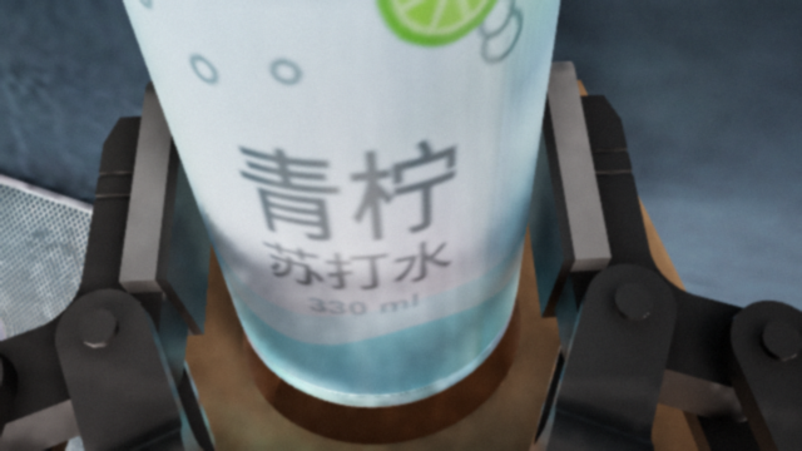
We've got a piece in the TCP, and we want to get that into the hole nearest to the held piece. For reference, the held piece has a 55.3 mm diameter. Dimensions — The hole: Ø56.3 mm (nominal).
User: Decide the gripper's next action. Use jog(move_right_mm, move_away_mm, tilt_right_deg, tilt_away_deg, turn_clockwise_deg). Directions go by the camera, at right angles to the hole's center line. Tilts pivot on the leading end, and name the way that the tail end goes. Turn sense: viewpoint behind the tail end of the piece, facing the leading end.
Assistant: jog(-0.1, -3.7, -1, 5, 0)
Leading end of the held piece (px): x=377, y=285
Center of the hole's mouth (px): x=381, y=317
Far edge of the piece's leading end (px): x=363, y=184
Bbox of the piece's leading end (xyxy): [241, 184, 512, 410]
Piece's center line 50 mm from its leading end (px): x=358, y=100
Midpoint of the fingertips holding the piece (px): x=364, y=116
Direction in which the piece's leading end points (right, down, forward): [0.03, 0.62, 0.78]
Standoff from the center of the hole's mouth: 6.0 mm
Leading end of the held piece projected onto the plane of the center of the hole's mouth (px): x=379, y=303
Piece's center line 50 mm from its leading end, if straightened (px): x=349, y=81
